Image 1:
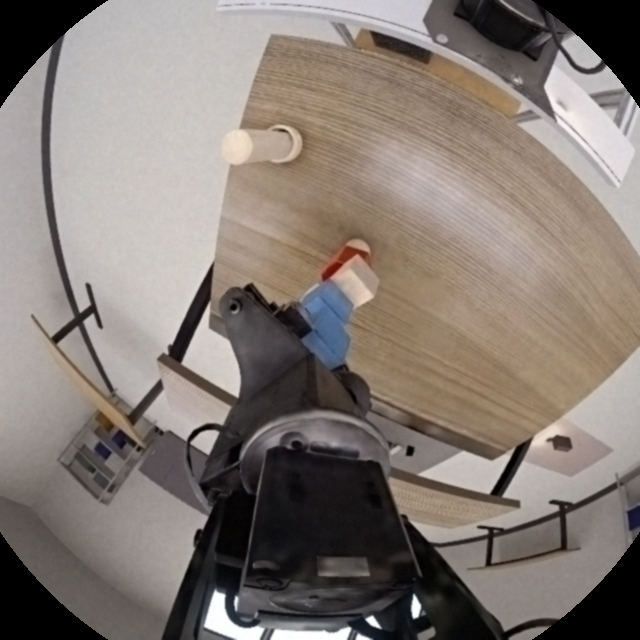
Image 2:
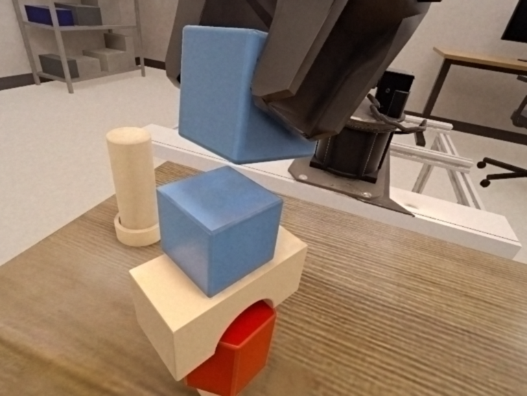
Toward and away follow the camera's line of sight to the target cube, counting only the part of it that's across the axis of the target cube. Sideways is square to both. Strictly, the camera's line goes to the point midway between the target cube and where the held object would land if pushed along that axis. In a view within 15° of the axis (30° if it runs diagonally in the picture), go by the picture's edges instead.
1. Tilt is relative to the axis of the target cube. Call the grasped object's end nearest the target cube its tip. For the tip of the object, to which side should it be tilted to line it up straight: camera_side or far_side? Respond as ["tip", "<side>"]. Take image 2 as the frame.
["tip", "far_side"]
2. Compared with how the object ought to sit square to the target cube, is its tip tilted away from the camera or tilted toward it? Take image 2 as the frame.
Toward it
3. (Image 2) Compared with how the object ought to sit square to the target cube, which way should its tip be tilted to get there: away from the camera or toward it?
Away from the camera
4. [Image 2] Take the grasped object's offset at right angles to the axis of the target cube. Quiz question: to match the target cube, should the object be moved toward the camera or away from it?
Toward it
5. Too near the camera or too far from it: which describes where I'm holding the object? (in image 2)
Too far from it.
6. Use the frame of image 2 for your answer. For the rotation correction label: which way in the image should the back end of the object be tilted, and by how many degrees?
Left, 3°
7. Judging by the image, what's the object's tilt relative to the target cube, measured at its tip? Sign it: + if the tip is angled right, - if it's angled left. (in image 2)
-3°
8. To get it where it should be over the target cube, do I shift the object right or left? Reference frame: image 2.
left
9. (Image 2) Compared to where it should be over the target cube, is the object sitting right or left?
right
